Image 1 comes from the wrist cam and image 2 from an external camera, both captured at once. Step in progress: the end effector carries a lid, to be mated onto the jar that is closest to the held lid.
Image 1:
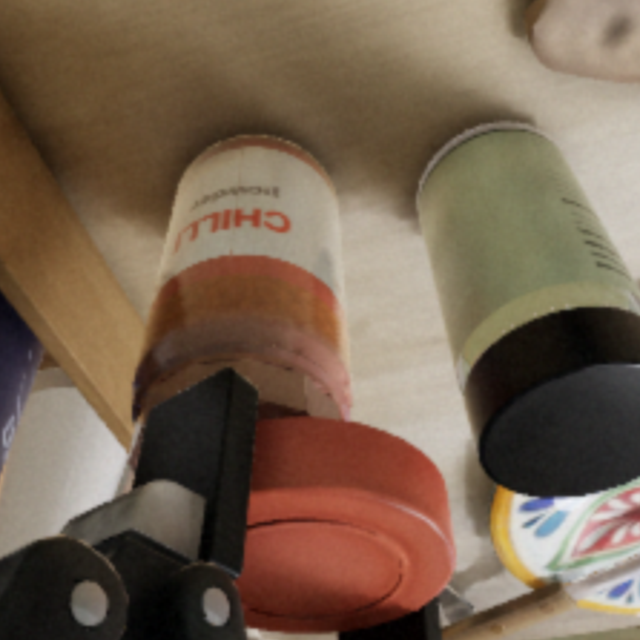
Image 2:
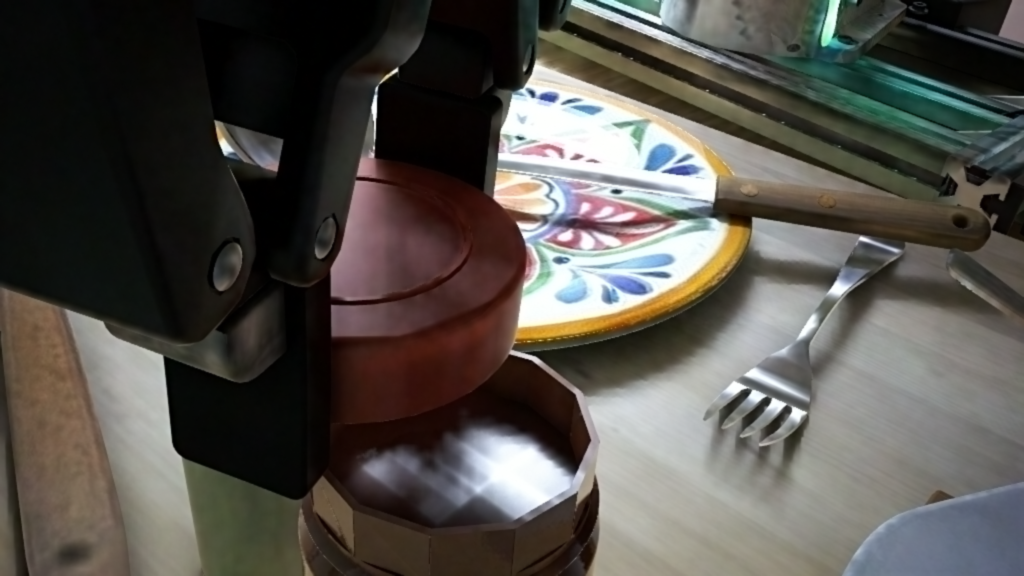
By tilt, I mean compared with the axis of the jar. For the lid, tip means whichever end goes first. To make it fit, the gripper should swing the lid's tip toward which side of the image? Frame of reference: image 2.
Right

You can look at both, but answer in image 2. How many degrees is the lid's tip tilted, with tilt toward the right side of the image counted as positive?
-2°

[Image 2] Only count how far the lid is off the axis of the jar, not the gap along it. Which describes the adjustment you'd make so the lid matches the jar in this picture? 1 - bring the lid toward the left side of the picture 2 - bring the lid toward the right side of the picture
2

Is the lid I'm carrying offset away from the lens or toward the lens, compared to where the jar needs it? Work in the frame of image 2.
It's offset away from the lens.
